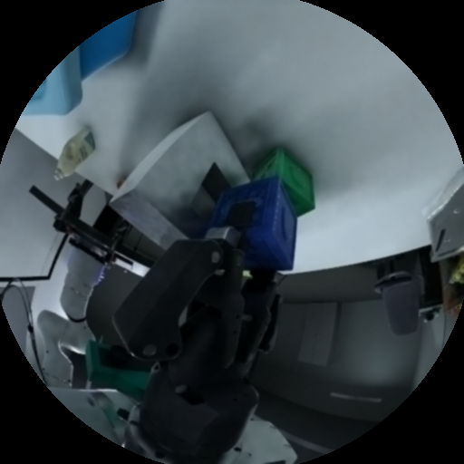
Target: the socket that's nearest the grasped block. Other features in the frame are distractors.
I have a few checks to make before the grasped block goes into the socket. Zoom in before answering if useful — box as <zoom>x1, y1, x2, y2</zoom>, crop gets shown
<zoom>100, 130, 350, 380</zoom>
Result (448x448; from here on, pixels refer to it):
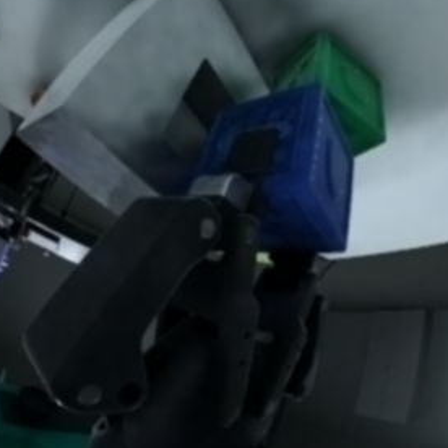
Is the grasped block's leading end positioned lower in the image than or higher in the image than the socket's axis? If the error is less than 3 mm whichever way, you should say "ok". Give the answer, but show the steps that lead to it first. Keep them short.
Leading end at (233, 183), socket at (215, 130)
Gap along the axis ≈ 7.0 mm
Pushed straight in, it lands at (221, 183)
Its miss has a component of 53.9 px toward the bottom of the picture
Scale that way ≈ 1.97 px/mm
Offset = 53.9 / 1.97 = 27.4 mm
Answer: lower
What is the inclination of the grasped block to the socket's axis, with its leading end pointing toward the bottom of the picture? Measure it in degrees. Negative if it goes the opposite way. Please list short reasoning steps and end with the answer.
Leading end at (233, 183)
50 mm back along its center line: (329, 172)
If it were straight, that would be at (332, 179)
The difference has a component of 8.1 px toward the top of the picture
At about 2.36 px/mm, that's 8.1 / 2.36 = 3.4 mm
Its back end leans asin(3.4 / 50) = 4° that way, so its leading end points toward the bottom of the picture
Answer: 4
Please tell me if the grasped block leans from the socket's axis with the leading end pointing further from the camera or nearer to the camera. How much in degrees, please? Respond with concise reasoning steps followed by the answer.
If it were straight, the grasped block would be seen about 58° from end-on
It's seen about 54° from end-on
Its back end leans 58 - 54 = 4° nearer to the camera, so its leading end points further from the camera
Answer: 4° further
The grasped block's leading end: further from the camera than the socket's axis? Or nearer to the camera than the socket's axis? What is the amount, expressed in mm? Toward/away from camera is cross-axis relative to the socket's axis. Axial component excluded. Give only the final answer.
1.4 mm further
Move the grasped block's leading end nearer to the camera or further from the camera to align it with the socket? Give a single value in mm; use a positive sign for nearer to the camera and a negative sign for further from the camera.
1.4
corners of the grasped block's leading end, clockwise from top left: (218, 108), (268, 171), (247, 253), (179, 200)
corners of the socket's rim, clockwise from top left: (205, 56), (250, 127), (225, 204), (160, 135)
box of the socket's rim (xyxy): [160, 56, 250, 204]
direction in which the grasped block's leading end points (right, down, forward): [-0.81, 0.09, 0.58]
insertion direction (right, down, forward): [-0.85, 0.03, 0.52]
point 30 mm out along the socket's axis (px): (269, 122)
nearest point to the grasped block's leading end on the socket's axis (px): (226, 128)
